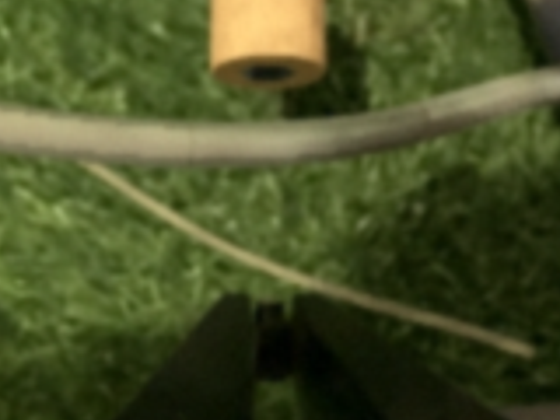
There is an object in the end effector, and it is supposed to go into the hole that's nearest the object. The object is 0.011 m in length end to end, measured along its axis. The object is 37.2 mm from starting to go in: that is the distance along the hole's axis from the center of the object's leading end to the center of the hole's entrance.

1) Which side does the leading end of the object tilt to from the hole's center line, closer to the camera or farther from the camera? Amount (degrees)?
closer, 15°
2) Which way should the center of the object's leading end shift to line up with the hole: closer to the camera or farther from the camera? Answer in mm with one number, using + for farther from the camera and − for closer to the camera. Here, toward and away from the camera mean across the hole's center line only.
4.2
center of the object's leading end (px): (270, 300)
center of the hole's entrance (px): (268, 73)
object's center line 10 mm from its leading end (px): (269, 363)
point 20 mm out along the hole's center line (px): (267, 192)
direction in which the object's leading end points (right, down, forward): [0.01, -0.99, -0.12]
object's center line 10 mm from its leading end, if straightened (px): (270, 367)
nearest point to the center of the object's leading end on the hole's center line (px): (267, 300)
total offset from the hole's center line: 4.2 mm
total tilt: 15°
